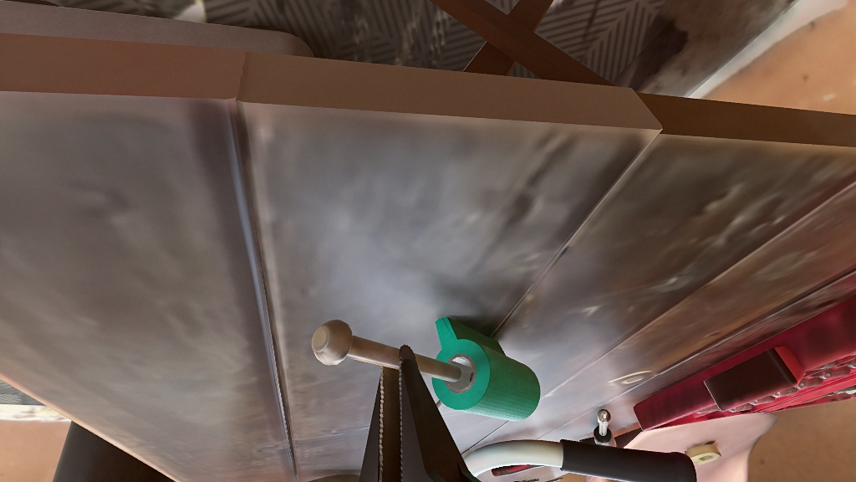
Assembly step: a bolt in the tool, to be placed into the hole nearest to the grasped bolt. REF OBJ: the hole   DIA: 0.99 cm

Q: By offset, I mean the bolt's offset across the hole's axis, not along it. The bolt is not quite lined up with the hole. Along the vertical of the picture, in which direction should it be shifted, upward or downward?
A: Upward

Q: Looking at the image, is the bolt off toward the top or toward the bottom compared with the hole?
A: It's off toward the bottom of the image.

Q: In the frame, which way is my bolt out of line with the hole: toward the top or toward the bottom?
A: bottom
